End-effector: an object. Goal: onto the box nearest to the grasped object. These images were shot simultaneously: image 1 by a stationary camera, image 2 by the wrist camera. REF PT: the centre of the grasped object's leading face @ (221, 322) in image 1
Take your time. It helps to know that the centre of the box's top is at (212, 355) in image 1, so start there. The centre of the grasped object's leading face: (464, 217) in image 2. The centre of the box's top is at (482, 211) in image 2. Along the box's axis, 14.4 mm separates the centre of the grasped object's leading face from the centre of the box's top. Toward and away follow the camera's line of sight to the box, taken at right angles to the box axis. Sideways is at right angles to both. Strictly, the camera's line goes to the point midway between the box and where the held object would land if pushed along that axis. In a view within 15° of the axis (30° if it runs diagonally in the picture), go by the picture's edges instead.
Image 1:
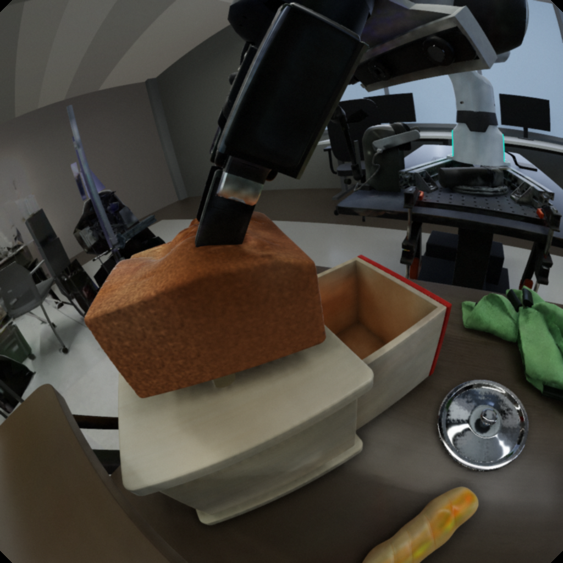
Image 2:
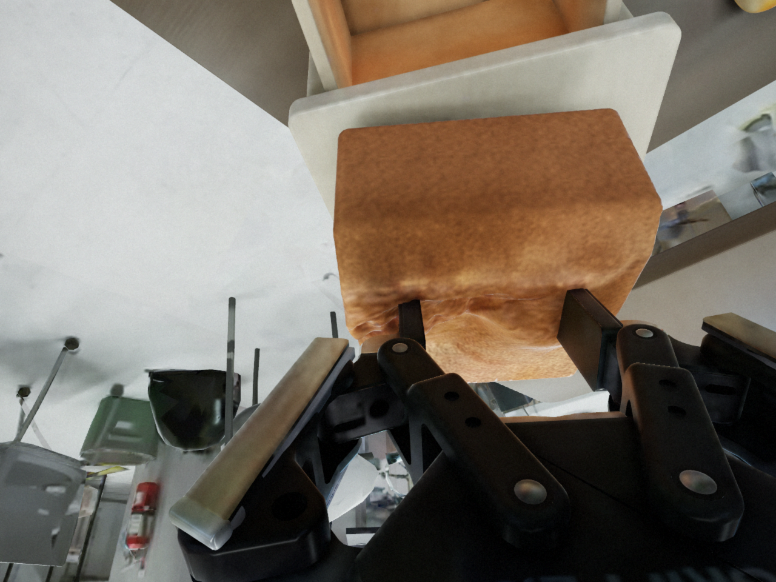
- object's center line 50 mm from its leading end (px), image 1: (195, 256)
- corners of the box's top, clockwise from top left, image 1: (120, 335), (269, 271), (379, 375), (122, 493)
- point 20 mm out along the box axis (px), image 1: (201, 334)
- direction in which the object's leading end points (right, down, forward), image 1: [0.19, 0.84, 0.50]
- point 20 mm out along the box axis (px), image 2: (490, 242)
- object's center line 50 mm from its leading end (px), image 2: (480, 310)
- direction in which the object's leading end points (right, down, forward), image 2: [-0.04, -0.82, 0.56]
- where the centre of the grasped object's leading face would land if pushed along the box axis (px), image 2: (459, 195)
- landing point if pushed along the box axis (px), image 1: (227, 338)
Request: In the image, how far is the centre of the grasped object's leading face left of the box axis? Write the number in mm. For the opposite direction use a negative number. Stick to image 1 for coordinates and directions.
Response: -14.8
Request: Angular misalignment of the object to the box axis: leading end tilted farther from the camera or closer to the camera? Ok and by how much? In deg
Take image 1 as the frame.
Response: closer, 1°
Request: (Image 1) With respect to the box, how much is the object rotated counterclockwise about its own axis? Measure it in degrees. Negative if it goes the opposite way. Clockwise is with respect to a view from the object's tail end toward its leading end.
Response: -9
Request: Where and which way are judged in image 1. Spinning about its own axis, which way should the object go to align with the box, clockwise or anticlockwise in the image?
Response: It should go anticlockwise.
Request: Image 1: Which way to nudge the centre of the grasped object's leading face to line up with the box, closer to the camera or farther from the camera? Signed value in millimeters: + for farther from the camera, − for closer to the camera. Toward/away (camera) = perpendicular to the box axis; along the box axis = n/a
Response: -9.8
